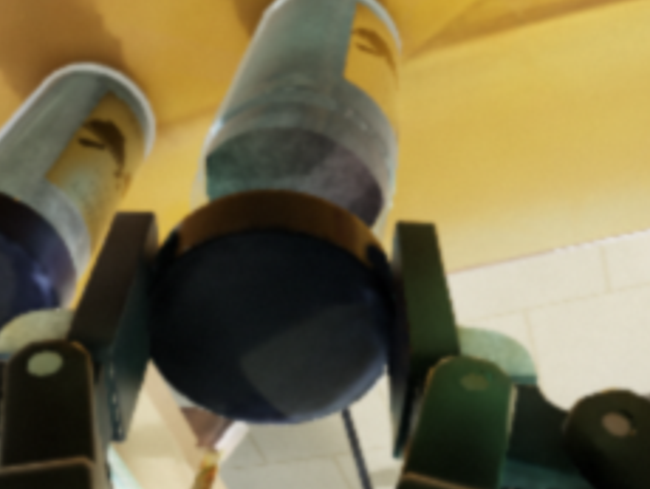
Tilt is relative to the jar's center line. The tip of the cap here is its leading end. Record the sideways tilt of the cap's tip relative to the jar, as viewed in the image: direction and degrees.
Left, 7°
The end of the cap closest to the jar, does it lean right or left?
It leans left.
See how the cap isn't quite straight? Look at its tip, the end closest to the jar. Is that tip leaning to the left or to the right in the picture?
Left
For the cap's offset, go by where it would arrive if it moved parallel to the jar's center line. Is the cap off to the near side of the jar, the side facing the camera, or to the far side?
far
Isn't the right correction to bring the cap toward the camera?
Yes
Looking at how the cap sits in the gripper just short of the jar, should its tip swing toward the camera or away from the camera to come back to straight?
Its tip should swing 2° toward the camera.
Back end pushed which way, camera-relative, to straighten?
Away from the camera.
